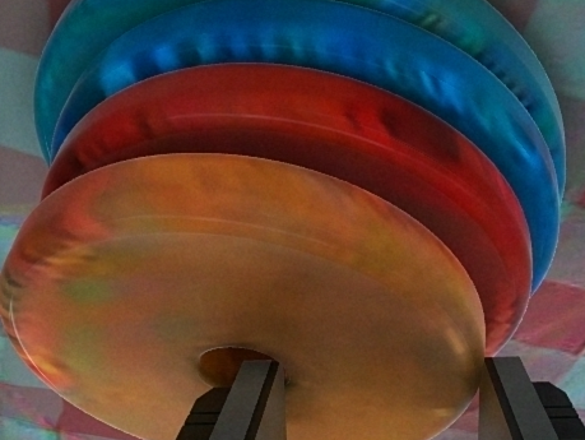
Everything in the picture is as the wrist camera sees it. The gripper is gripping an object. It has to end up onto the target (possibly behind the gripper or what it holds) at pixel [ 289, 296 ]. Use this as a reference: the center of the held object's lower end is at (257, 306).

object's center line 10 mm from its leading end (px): (247, 350)
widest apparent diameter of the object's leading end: 456 px
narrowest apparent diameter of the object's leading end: 254 px
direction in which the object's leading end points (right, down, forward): [0.07, -0.78, 0.62]
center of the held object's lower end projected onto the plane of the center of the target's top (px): (263, 278)
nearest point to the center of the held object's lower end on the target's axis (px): (283, 324)

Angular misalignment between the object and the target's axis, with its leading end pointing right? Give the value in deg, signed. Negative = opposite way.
0

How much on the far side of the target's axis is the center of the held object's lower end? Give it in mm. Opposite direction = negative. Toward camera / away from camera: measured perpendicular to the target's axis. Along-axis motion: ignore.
-4.5

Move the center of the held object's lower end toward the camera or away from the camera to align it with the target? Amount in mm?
away, 4.5 mm

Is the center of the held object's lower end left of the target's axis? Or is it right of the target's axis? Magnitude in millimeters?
left, 5.7 mm

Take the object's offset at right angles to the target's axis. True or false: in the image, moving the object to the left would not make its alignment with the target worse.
False
